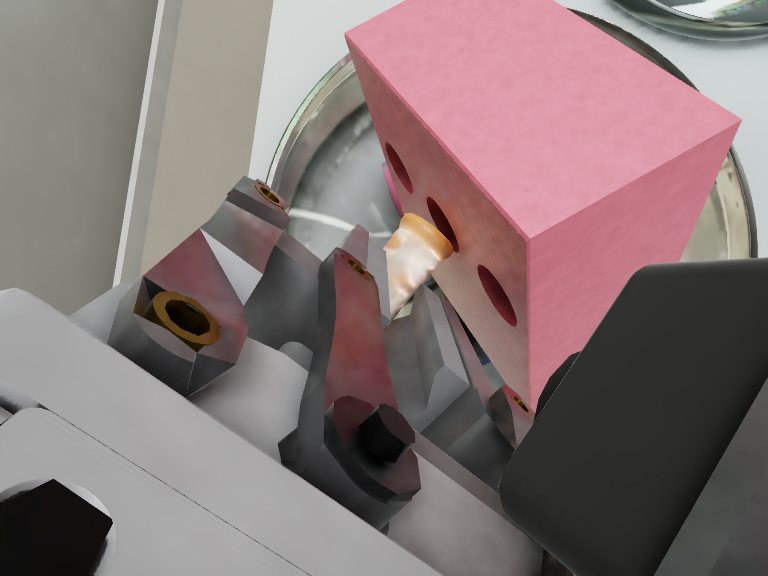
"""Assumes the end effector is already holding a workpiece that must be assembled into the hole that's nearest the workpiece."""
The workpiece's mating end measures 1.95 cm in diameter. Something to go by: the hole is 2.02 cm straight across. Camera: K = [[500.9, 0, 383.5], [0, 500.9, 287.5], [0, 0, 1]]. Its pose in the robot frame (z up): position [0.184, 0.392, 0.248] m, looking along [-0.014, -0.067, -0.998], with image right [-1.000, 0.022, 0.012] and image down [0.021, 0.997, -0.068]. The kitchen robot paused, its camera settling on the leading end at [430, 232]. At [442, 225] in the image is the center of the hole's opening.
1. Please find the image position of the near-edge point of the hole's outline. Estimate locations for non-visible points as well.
[448, 221]
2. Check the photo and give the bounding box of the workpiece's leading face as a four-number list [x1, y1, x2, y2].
[406, 211, 454, 251]
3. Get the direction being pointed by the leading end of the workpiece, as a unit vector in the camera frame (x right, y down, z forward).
[0.63, -0.77, 0.08]
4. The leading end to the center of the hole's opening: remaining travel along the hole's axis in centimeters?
0.5 cm
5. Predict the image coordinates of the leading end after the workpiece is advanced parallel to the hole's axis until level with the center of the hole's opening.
[442, 225]
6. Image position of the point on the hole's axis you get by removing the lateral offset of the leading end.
[430, 231]
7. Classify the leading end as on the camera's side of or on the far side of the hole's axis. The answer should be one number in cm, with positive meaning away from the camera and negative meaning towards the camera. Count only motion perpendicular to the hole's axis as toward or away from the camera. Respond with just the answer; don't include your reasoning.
0.0
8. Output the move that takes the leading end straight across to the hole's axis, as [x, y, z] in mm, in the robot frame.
[0.0, 0.0, 0.2]
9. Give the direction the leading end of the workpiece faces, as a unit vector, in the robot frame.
[-0.65, -0.76, -0.02]
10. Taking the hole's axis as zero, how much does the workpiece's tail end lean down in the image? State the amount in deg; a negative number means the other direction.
21
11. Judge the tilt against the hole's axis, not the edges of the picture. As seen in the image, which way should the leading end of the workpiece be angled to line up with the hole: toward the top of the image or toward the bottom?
bottom
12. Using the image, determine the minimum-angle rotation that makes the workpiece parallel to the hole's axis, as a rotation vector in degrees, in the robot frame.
[-1, 1, -22]
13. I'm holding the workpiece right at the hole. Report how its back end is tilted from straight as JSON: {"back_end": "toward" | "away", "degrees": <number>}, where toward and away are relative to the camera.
{"back_end": "toward", "degrees": 4}
